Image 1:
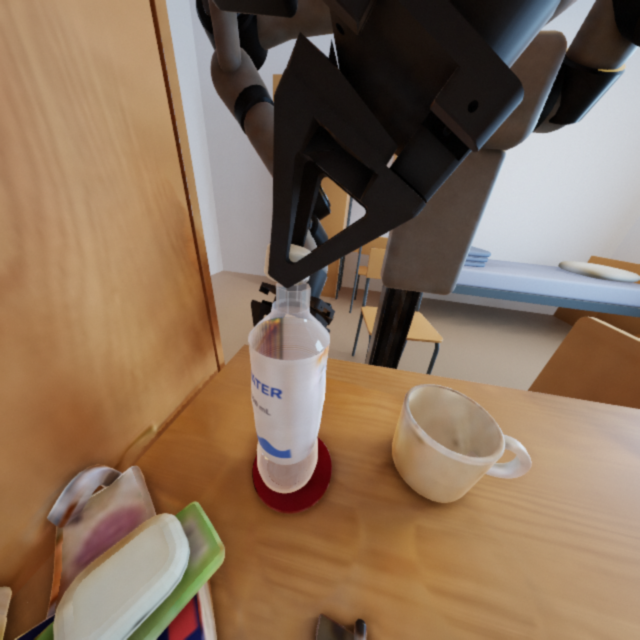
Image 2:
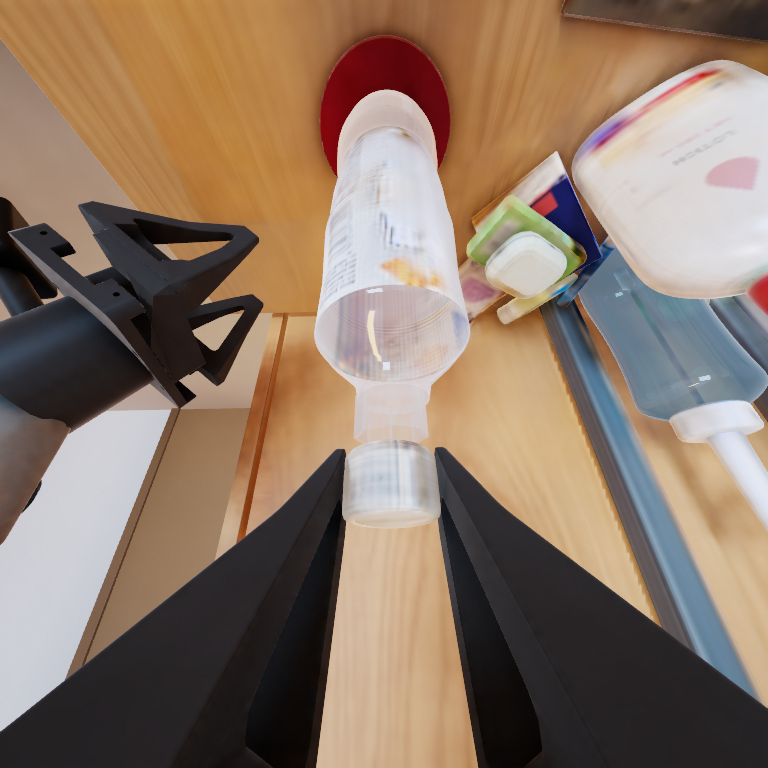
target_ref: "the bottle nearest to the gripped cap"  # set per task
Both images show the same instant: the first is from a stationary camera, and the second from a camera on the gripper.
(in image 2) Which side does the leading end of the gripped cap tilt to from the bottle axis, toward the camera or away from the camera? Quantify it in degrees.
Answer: Away, 8 degrees

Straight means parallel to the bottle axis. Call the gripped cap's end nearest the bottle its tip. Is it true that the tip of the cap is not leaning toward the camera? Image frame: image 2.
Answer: Yes

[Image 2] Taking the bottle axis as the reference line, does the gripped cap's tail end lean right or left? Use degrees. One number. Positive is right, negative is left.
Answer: 1

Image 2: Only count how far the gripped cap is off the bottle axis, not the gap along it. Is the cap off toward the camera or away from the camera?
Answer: away from the camera

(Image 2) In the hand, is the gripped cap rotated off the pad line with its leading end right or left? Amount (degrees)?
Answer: Left, 1 degree
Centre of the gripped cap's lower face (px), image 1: (286, 277)
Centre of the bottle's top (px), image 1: (293, 285)
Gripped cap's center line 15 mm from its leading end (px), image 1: (289, 255)
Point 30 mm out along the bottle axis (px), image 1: (294, 238)
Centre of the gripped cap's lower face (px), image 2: (389, 456)
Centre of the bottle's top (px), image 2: (390, 437)
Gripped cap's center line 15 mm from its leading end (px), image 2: (391, 504)
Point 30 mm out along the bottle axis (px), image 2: (392, 544)
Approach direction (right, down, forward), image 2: [-0.01, -0.87, 0.48]
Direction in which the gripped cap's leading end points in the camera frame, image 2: [-0.01, -0.80, 0.60]
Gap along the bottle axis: 5 mm
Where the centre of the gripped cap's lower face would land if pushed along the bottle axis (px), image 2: (389, 442)
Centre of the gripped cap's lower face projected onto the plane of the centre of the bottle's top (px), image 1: (286, 284)

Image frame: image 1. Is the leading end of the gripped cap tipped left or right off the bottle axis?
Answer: Left

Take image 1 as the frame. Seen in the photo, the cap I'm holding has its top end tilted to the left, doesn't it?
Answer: No

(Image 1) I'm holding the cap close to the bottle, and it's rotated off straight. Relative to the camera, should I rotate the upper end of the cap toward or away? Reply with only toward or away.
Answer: away
